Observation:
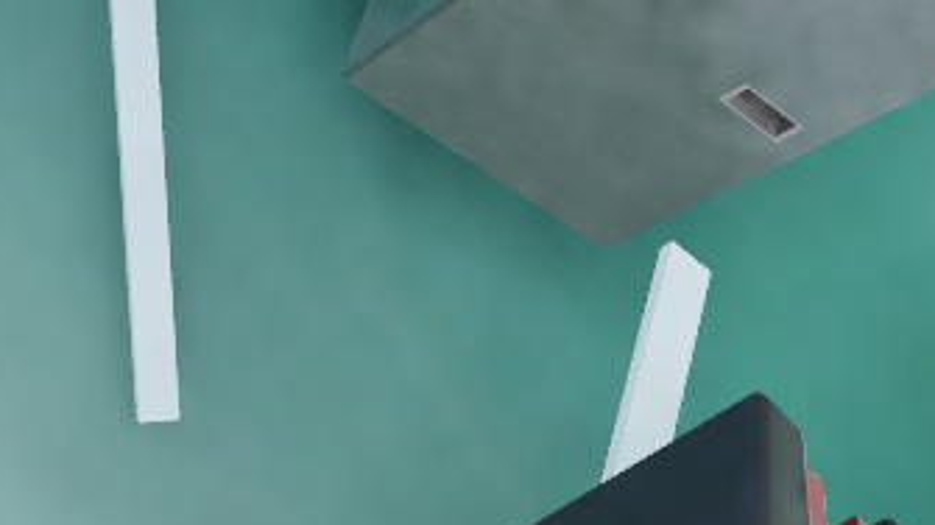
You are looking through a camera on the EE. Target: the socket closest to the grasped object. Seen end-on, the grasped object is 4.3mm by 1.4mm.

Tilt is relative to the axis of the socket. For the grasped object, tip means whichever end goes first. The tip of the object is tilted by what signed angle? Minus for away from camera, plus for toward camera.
-11°
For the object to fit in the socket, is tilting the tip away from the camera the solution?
No
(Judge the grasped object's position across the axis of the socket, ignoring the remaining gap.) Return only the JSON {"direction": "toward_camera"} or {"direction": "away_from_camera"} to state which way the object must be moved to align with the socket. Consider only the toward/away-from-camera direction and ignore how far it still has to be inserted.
{"direction": "away_from_camera"}
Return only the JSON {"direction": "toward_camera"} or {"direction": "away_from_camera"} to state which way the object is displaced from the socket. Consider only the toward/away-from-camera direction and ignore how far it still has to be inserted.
{"direction": "toward_camera"}
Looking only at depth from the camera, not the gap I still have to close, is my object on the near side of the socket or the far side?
It's on the near side.
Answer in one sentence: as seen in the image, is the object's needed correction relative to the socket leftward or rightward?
Its needed correction is rightward.
